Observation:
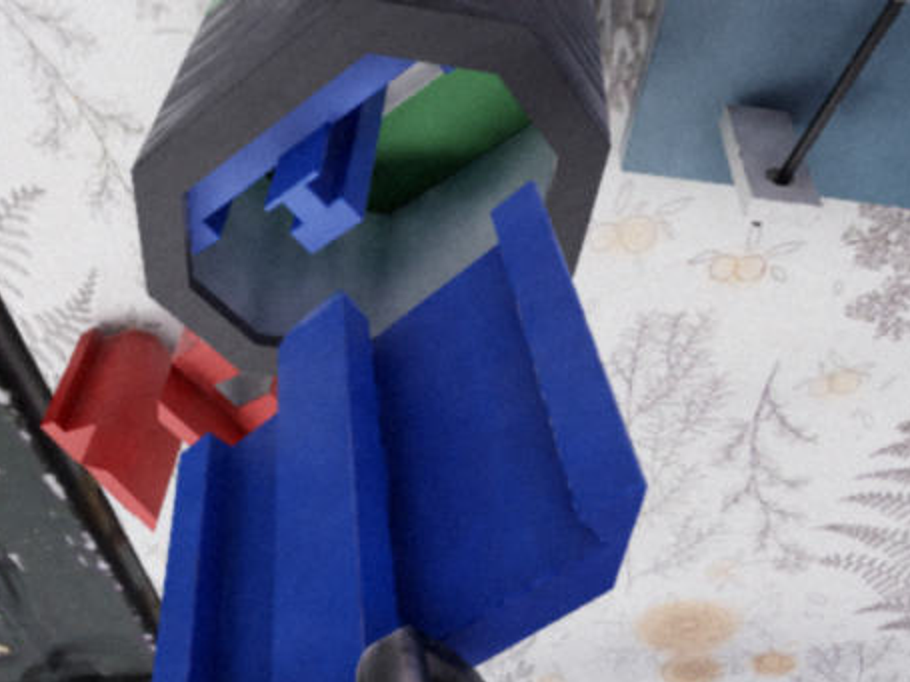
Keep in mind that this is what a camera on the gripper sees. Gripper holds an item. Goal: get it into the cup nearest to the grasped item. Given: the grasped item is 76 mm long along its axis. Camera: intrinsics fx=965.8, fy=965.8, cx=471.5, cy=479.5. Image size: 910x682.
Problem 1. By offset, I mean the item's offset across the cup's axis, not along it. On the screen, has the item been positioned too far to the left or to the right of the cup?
It has been positioned too far to the right.
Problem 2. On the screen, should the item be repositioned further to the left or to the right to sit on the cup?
It should be repositioned further to the left.
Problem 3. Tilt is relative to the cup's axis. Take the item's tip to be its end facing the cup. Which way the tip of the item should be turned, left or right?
It should be turned to the right.
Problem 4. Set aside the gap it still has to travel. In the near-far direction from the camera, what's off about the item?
It's too near the camera.
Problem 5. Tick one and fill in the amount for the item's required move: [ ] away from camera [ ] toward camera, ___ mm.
Away from camera, 12 mm
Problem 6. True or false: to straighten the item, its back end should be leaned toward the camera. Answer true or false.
false
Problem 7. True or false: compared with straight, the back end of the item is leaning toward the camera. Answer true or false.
true
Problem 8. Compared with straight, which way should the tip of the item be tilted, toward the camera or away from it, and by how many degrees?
Toward the camera, 6°
